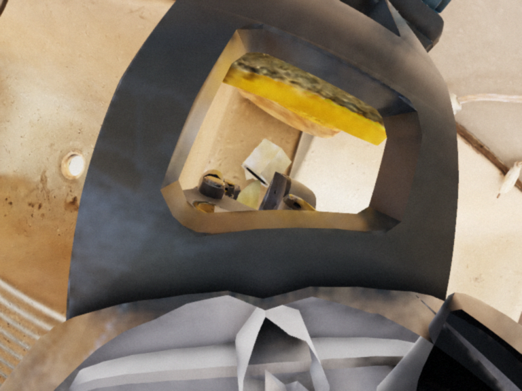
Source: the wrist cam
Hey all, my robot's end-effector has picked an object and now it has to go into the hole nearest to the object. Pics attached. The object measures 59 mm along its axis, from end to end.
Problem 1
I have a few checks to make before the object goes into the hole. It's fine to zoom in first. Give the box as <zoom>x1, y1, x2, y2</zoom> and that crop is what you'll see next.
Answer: <zoom>200, 140, 300, 240</zoom>
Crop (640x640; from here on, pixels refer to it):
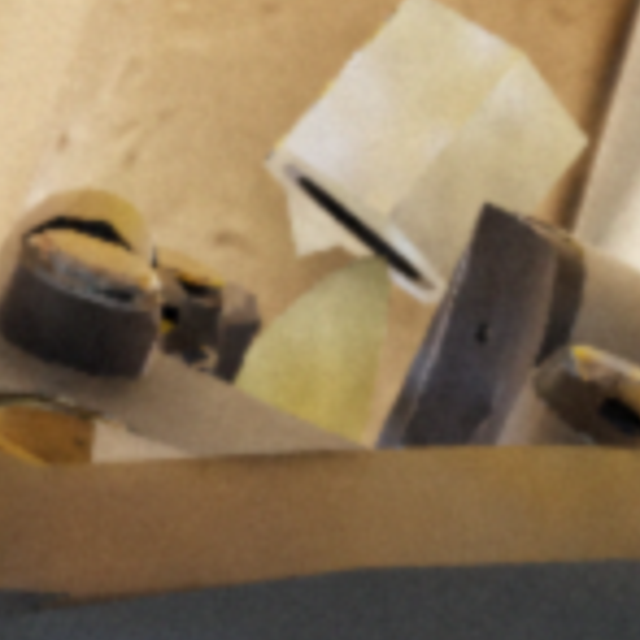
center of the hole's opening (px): [357, 228]
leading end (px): [380, 255]
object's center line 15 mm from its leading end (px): [316, 366]
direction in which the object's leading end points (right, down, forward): [0.46, -0.83, 0.32]
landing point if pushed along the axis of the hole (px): [382, 253]
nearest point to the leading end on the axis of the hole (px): [355, 231]

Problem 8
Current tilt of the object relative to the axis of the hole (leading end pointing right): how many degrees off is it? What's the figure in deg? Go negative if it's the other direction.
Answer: -9

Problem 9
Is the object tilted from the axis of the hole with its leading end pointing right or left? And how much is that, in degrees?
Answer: left, 9°

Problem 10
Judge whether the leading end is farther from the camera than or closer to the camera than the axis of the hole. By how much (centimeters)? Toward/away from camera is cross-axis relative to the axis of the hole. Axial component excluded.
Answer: Can't tell exactly from this view: probably between 0.40 cm closer and 0.70 cm farther. A closer look or another angle would help.

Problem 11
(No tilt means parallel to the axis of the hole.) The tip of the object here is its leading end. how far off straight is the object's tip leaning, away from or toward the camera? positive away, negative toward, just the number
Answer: +10°

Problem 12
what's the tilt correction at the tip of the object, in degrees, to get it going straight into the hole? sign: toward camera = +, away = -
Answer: +10°
